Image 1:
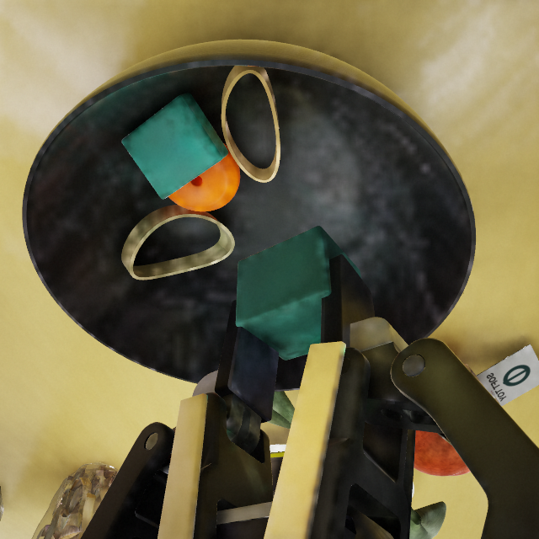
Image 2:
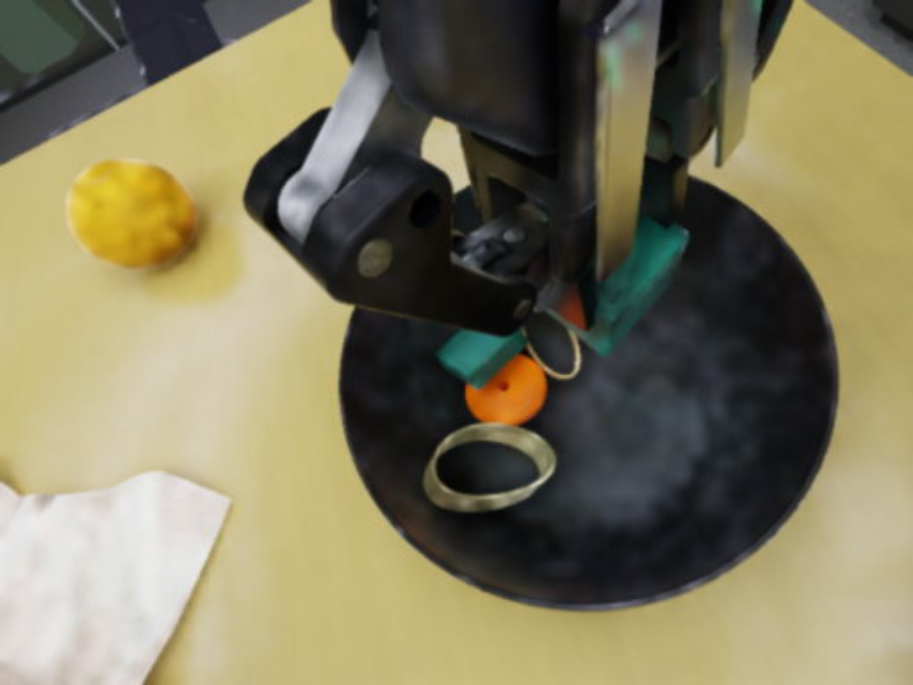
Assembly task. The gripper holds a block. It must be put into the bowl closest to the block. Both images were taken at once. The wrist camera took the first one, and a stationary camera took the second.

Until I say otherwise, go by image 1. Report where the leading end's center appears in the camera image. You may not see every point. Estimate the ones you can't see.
[299, 264]

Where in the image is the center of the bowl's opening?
[247, 277]

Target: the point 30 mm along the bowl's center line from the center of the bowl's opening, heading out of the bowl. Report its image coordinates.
[241, 338]

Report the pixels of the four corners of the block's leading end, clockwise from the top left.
[235, 260], [319, 222], [362, 268], [282, 298]

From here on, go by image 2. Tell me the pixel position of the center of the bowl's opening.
[557, 342]

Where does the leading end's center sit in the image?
[604, 294]

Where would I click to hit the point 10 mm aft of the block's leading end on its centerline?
[605, 283]

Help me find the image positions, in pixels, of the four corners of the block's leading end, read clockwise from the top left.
[602, 234], [673, 281], [605, 359], [537, 307]

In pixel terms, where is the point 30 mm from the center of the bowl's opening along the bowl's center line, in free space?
[550, 302]

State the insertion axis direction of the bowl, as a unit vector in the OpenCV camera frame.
[0.25, 0.41, 0.88]

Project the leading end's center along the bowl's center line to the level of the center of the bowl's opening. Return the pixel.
[603, 300]

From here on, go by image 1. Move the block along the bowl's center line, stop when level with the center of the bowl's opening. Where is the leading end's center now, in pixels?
[299, 256]

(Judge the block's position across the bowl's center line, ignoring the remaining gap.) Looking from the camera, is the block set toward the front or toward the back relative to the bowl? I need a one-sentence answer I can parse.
It is set toward the front.

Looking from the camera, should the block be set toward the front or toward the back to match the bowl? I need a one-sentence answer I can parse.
It should be set toward the back.

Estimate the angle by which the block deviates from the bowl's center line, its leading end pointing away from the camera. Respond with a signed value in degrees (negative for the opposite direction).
-8

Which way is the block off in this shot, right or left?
It's off to the right.

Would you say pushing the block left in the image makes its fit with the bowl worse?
No

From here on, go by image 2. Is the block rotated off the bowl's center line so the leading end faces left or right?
Left

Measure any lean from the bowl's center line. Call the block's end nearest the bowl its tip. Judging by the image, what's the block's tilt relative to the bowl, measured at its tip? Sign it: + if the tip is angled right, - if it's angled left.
-2°

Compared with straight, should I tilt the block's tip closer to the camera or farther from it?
Closer to the camera.

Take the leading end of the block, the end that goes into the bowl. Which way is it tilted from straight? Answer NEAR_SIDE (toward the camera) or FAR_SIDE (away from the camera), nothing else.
FAR_SIDE
